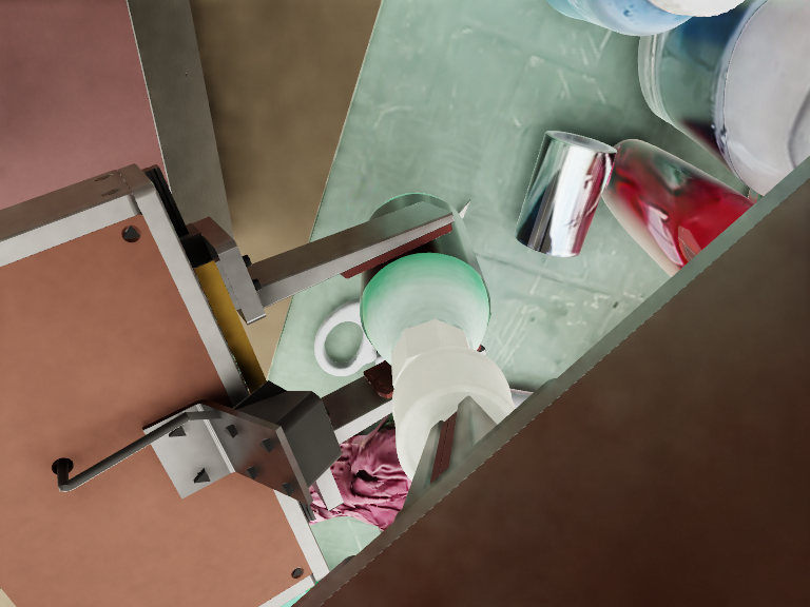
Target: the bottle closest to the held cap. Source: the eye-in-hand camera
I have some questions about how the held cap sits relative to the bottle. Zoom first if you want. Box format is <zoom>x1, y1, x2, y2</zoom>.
<zoom>360, 280, 580, 500</zoom>
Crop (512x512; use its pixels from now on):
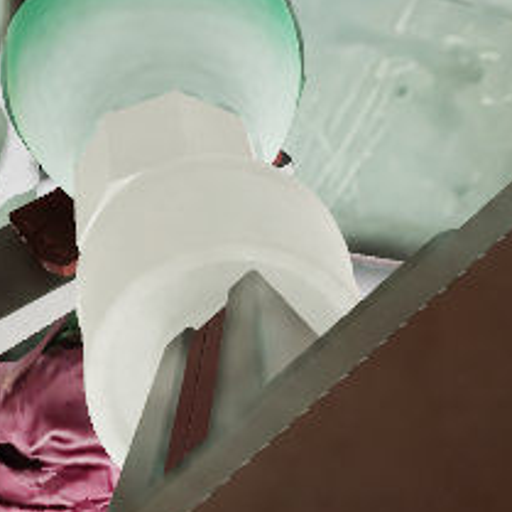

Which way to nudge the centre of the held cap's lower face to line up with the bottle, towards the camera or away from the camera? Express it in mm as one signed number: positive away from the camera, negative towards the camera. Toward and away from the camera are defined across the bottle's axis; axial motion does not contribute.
6

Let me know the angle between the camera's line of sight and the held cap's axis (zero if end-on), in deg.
23

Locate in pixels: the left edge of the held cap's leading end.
[77, 302]

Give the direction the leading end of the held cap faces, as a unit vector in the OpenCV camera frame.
[-0.02, -0.24, 0.97]

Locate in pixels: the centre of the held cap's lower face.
[211, 280]

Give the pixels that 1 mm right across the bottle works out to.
8.0

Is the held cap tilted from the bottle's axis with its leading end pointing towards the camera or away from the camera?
Away

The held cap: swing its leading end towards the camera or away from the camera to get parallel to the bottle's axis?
Towards

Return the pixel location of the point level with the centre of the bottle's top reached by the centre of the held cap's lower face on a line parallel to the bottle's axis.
[198, 204]

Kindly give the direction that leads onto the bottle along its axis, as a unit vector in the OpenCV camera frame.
[-0.04, -0.46, 0.89]

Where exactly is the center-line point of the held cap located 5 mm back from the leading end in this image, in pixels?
[215, 297]

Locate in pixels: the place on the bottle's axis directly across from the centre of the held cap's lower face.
[192, 323]

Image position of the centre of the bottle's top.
[180, 246]

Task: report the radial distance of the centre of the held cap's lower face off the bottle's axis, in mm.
6
